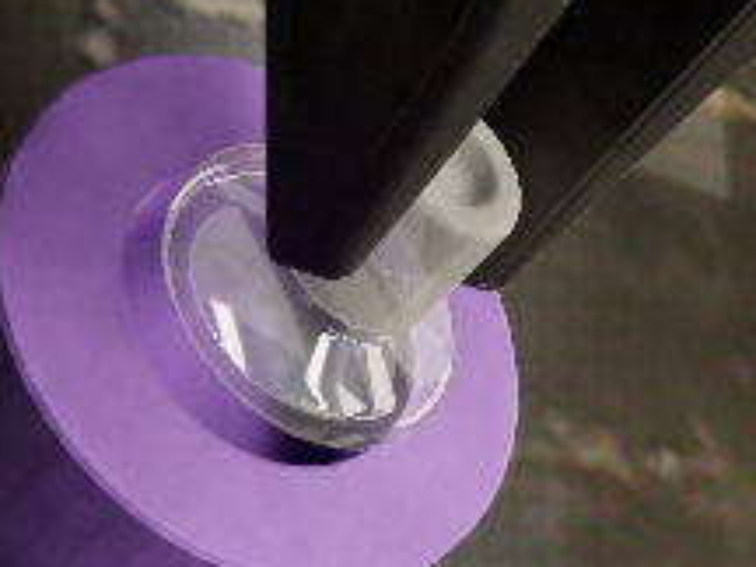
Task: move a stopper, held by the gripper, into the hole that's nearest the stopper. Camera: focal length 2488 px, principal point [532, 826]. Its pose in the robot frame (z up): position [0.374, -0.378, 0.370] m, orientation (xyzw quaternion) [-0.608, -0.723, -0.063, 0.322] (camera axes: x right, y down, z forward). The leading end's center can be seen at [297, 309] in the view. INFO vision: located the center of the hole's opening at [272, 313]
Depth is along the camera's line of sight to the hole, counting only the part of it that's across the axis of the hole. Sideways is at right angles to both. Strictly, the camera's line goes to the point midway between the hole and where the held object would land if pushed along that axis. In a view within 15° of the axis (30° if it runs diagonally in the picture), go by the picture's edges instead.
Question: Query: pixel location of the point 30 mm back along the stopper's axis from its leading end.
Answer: [452, 163]

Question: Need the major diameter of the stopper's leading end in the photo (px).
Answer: 336 px

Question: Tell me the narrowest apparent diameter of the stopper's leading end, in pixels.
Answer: 215 px

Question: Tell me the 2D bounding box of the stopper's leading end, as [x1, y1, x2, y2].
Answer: [155, 166, 430, 455]

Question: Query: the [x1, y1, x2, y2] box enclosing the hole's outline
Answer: [119, 164, 414, 465]

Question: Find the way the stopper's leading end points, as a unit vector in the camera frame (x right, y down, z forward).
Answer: [-0.62, 0.38, 0.69]

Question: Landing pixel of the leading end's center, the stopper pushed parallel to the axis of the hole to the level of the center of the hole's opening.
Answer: [280, 326]

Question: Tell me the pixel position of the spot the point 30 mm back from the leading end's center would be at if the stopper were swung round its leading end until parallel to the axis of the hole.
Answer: [430, 178]

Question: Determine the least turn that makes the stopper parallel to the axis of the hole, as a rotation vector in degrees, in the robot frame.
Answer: [5, 6, 0]

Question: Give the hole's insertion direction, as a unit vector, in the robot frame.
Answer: [0.00, 0.00, -1.00]

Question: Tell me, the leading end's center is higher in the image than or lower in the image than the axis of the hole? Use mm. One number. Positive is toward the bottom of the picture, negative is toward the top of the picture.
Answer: 1.7

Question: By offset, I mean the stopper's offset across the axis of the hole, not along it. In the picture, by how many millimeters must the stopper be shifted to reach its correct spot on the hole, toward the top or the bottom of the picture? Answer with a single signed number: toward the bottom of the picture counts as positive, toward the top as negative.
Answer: -1.7 mm

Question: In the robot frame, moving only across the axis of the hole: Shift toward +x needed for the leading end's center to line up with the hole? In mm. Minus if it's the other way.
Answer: -1.2

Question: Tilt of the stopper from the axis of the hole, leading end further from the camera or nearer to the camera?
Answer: Nearer

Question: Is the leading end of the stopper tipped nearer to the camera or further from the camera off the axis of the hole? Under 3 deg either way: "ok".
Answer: Nearer

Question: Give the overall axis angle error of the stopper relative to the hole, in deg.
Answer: 8.1 deg
